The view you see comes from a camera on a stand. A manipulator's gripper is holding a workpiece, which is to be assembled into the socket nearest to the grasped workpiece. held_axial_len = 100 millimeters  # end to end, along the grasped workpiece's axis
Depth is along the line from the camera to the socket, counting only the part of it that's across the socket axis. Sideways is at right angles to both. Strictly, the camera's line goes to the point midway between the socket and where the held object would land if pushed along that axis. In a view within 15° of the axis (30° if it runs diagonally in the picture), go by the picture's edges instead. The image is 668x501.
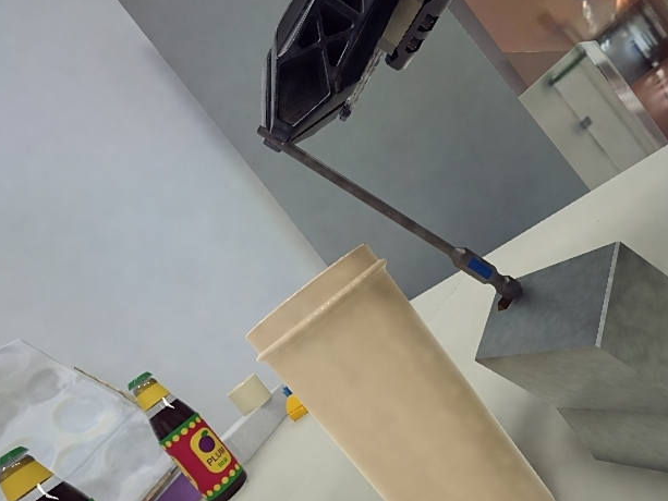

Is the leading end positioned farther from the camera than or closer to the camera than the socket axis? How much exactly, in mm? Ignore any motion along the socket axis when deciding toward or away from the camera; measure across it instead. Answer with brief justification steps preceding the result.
Leading end at (516, 292), socket at (504, 301)
Gap along the axis ≈ 0.5 mm
Pushed straight in, it lands at (517, 293)
Its miss has a component of 5.0 px closer to the camera
Scale that way ≈ 1.52 px/mm
Offset = 5.0 / 1.52 = 3.3 mm
Answer: 3.3 mm closer
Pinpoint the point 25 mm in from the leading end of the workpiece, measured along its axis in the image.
(459, 256)
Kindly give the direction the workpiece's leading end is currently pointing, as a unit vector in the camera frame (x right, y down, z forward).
[0.85, 0.48, 0.21]
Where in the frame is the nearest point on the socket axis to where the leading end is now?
(503, 301)
